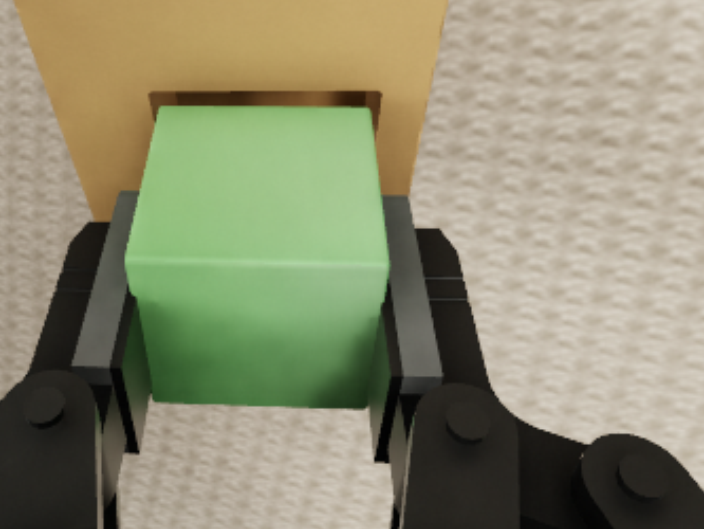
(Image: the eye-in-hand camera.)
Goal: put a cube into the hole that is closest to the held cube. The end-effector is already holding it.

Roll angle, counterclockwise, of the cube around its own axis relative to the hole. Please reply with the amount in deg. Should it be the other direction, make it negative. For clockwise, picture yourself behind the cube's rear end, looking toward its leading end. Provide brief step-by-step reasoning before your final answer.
Across its leading end, its midline runs from [168, 181] to [362, 184]
Matched to the hole, that would run from [168, 183] to [362, 183]
So it's rolled about 1° clockwise
=> -1
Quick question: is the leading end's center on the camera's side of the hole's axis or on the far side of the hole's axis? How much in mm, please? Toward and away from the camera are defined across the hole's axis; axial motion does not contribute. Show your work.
Leading end at [264, 183], hole at [266, 165]
Gap along the axis ≈ 7.6 mm
Pushed straight in, it lands at [265, 151]
Its miss has a component of 13.6 px towards the camera
Scale that way ≈ 3.29 px/mm
Offset = 13.6 / 3.29 = 4.1 mm
=> Camera's side, 4.1 mm
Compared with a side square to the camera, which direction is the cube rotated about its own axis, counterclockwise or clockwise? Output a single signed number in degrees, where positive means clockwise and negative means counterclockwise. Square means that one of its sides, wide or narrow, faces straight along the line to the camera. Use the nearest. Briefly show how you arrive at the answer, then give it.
Across its leading end, its midline runs from [168, 181] to [362, 184]
Square to the camera, that would run from [168, 178] to [361, 187]
So it's rolled about 2° counterclockwise
=> -2
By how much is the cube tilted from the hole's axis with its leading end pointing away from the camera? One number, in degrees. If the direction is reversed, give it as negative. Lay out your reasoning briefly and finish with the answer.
Leading end at [264, 183]
30 mm back along its center line: [258, 311]
If it were straight, that would be at [258, 329]
The difference has a component of 15.4 px towards the camera
At about 2.94 px/mm, that's 15.4 / 2.94 = 5.2 mm
Its rear end leans asin(5.2 / 30) = 10° that way, so its leading end points away from the camera
=> 10
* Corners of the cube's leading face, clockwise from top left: [158, 103], [370, 105], [355, 251], [176, 247]
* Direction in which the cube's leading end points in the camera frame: [0.06, -0.67, 0.74]
